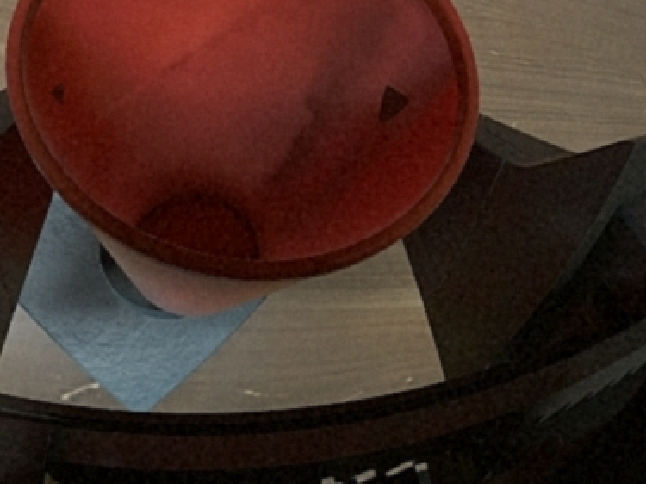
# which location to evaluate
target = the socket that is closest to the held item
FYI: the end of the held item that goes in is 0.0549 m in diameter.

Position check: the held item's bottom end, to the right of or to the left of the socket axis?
Right
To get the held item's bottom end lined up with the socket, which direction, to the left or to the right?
Left
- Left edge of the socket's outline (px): (99, 251)
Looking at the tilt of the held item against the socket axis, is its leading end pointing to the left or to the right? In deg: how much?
Right, 6°
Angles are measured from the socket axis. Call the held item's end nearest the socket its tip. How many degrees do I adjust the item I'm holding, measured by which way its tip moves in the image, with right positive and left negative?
-6°
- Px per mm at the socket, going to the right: 2.5
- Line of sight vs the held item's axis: 14°
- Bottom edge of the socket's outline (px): (171, 319)
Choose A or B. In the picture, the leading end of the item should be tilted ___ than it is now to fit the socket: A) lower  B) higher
B
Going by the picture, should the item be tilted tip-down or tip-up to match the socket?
tip-up
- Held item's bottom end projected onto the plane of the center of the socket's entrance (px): (189, 253)
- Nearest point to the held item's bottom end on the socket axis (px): (174, 252)
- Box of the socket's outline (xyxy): [99, 184, 240, 319]
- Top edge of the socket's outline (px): (170, 183)
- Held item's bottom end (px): (194, 254)
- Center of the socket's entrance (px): (171, 251)
